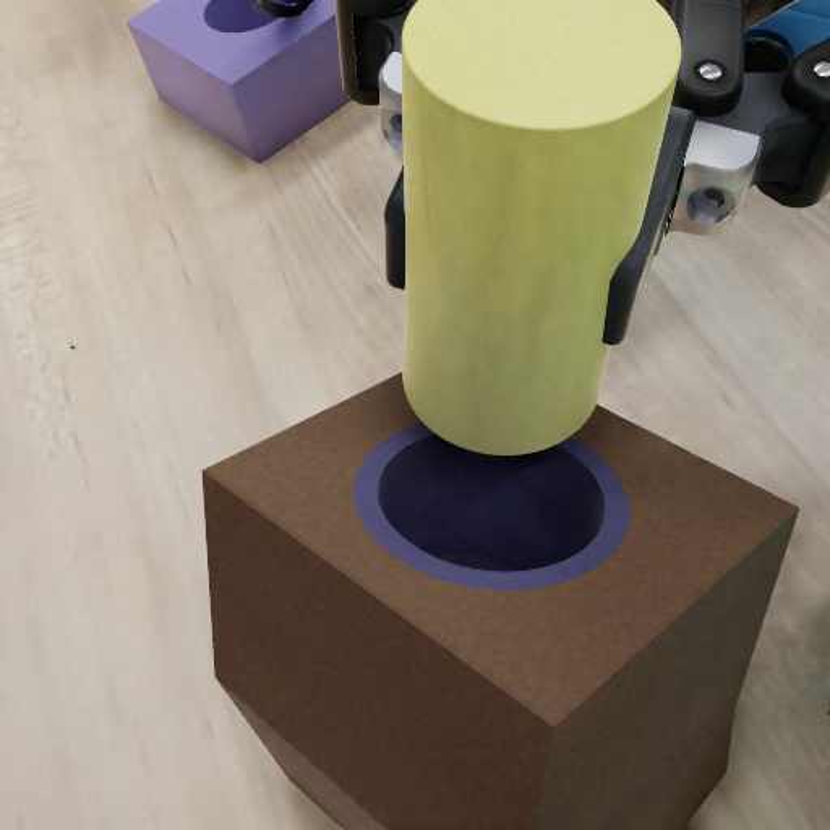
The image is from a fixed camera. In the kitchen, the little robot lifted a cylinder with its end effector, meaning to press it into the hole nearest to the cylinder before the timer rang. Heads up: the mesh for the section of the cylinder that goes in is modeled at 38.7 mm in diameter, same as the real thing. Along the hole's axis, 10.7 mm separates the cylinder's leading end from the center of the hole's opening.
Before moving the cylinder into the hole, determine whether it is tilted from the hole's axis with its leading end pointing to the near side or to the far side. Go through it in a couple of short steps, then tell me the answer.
If it were straight, the cylinder would be seen about 59° from end-on
It's seen about 39° from end-on
Its tail end leans 59 - 39 = 20° to the near side, so its leading end points to the far side
=> far side

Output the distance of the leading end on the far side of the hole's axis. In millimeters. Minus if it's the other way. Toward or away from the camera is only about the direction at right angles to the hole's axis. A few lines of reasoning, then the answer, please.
Leading end at (501, 374), hole at (491, 493)
Gap along the axis ≈ 10.7 mm
Pushed straight in, it lands at (496, 420)
Its miss has a component of 72.7 px to the far side
Scale that way ≈ 3.07 px/mm
Offset = 72.7 / 3.07 = 23.7 mm
=> 23.7
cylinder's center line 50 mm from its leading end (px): (524, 173)
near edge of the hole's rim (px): (482, 570)
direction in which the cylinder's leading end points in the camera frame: [-0.01, 0.59, 0.80]
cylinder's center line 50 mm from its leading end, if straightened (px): (532, 119)
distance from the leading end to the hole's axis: 23.7 mm
